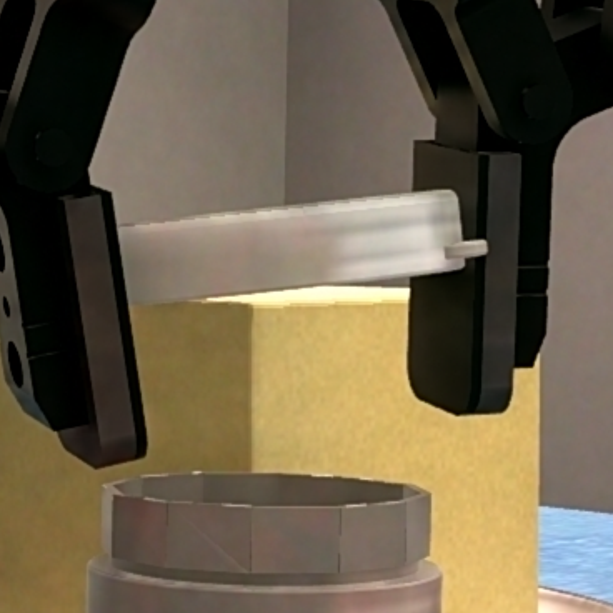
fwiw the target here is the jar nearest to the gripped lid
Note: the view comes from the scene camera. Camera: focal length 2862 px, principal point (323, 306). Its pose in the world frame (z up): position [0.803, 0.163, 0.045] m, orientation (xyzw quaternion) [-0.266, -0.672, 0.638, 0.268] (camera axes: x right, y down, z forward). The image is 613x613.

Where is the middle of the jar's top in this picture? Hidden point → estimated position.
(265, 488)
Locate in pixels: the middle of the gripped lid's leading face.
(277, 287)
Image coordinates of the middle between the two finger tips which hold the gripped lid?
(283, 407)
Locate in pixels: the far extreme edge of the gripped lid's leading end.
(277, 283)
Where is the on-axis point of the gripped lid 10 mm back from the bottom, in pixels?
(270, 215)
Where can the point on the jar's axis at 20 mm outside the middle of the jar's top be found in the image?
(267, 346)
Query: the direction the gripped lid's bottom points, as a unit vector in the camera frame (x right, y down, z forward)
[0.11, 0.99, 0.03]
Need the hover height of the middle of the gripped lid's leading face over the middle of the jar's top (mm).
28
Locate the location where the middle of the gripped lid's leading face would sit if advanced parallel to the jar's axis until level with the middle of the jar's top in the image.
(273, 491)
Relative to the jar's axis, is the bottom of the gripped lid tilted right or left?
Right
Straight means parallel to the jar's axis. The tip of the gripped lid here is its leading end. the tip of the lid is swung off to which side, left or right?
right
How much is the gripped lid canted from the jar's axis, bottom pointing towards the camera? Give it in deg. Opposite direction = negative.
0.9
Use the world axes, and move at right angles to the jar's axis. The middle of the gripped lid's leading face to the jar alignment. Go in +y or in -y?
-y
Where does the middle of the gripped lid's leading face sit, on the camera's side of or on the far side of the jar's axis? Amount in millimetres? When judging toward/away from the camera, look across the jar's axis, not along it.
3 mm to the camera's side
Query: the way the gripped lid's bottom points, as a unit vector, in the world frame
[-0.08, 0.10, -0.99]
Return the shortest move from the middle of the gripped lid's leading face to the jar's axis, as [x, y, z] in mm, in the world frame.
[-1.3, -3.1, 0.0]
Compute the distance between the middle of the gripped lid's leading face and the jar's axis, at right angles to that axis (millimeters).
3
